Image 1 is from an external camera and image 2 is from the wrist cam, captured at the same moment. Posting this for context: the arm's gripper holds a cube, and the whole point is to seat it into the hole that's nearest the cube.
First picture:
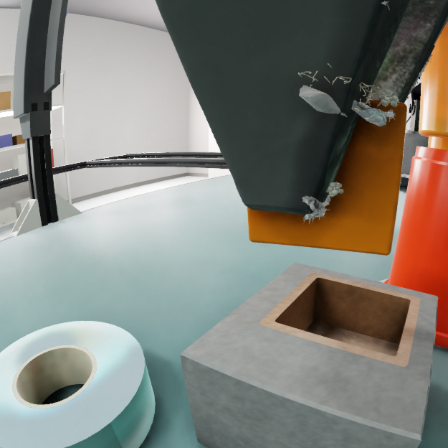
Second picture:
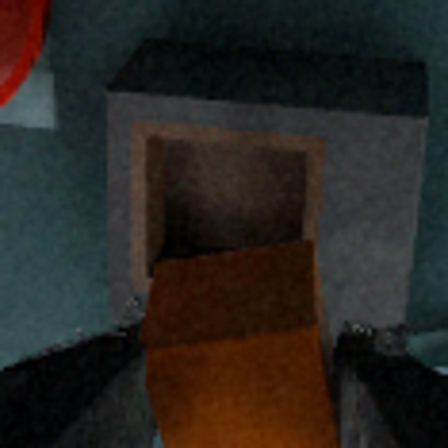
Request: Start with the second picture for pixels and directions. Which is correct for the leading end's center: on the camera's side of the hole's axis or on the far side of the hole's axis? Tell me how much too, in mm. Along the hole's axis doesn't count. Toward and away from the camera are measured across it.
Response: far side, 4.0 mm

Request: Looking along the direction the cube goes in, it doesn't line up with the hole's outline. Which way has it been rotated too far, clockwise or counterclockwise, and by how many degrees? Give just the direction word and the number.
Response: counterclockwise 13

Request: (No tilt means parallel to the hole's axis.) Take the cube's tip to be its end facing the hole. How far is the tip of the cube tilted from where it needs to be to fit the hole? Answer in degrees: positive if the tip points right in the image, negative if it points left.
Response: -6°

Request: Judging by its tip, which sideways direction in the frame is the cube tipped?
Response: Left

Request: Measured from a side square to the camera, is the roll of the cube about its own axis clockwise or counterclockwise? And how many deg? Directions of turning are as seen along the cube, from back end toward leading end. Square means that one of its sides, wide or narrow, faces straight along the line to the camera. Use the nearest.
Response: counterclockwise, 14°
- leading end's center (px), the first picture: (326, 224)
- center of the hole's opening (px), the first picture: (350, 309)
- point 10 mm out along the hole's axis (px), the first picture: (356, 272)
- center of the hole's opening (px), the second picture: (224, 217)
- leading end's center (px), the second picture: (247, 318)
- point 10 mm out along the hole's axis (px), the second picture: (214, 244)
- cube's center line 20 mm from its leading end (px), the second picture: (243, 392)
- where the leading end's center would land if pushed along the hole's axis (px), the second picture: (265, 252)
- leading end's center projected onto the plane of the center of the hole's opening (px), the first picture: (316, 317)
